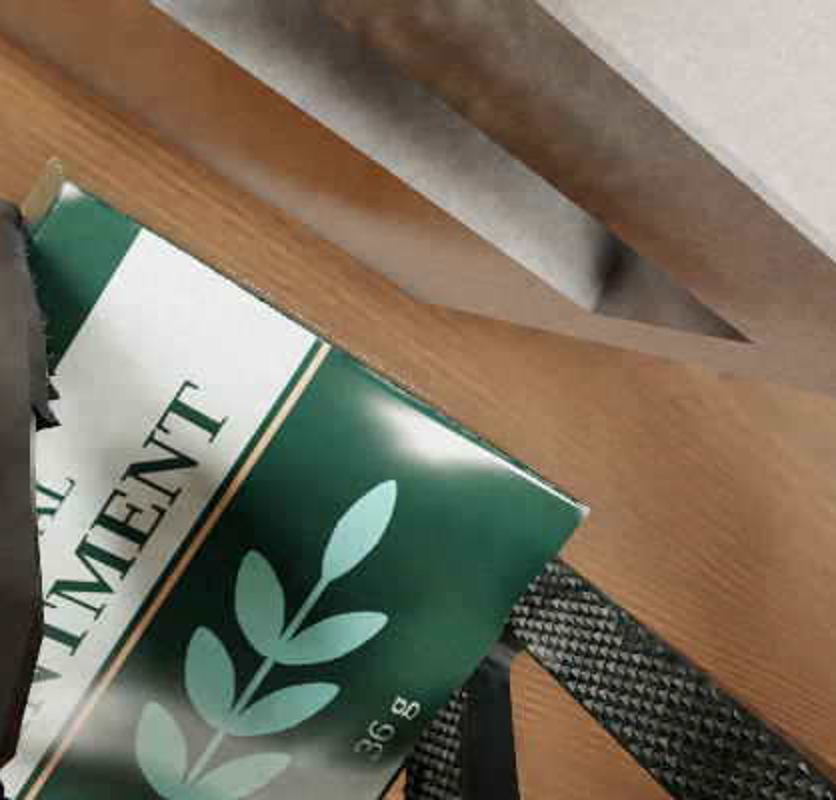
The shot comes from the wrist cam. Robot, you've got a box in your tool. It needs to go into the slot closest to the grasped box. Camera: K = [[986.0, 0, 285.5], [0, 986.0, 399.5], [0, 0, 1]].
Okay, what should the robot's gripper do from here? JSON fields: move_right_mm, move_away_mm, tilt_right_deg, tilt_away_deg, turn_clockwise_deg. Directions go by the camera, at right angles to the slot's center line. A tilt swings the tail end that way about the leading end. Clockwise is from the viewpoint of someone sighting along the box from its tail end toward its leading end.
{"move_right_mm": 2.7, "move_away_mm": -0.2, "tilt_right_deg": 4, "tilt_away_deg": -7, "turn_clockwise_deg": 1}
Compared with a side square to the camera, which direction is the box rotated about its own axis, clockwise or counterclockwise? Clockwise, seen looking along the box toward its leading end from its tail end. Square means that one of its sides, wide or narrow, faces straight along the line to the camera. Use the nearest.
clockwise
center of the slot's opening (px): (451, 170)
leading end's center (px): (332, 331)
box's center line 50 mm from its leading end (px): (84, 717)
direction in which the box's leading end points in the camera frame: [0.54, -0.83, -0.12]
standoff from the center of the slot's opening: 20.3 mm
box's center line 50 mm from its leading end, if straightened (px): (98, 755)
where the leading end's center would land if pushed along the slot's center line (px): (428, 158)
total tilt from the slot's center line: 8°
